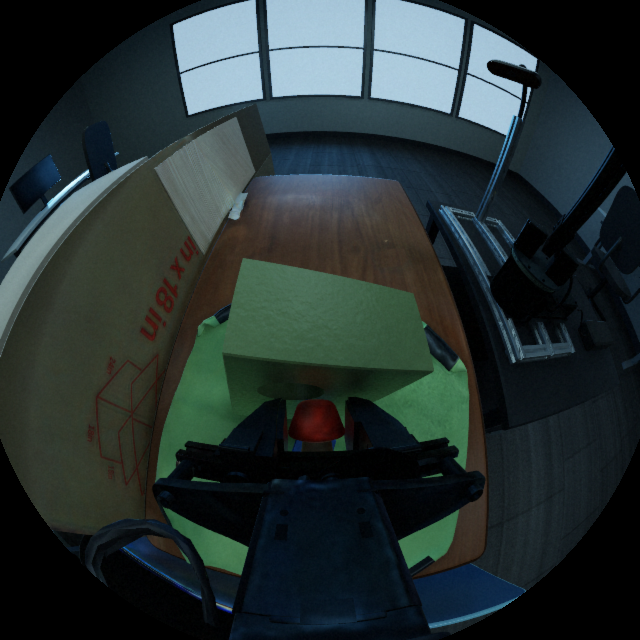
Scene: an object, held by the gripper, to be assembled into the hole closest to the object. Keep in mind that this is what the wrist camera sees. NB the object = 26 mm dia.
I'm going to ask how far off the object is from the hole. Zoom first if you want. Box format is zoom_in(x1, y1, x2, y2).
zoom_in(220, 280, 430, 490)
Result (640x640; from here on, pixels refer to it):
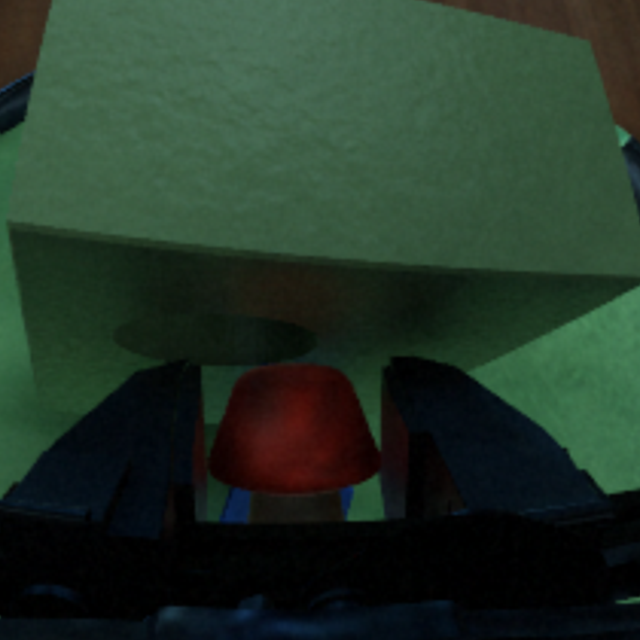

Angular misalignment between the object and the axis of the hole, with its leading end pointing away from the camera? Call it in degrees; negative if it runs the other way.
-16

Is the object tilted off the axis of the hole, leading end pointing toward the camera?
yes

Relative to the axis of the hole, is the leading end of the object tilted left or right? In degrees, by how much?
1 degree left

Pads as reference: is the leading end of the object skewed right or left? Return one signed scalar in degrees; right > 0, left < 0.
0

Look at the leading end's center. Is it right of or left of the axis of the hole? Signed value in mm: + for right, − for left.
11.6

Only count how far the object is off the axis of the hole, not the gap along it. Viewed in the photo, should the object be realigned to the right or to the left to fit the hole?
Left
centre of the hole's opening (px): (215, 343)
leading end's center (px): (292, 363)
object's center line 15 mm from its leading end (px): (294, 460)
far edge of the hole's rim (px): (220, 366)
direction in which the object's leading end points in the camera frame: [-0.02, -0.96, 0.28]
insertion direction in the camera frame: [-0.03, -0.85, 0.53]
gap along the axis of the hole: 3.3 mm
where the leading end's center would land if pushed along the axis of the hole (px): (291, 342)
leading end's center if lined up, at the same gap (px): (215, 364)
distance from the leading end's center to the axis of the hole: 11.6 mm
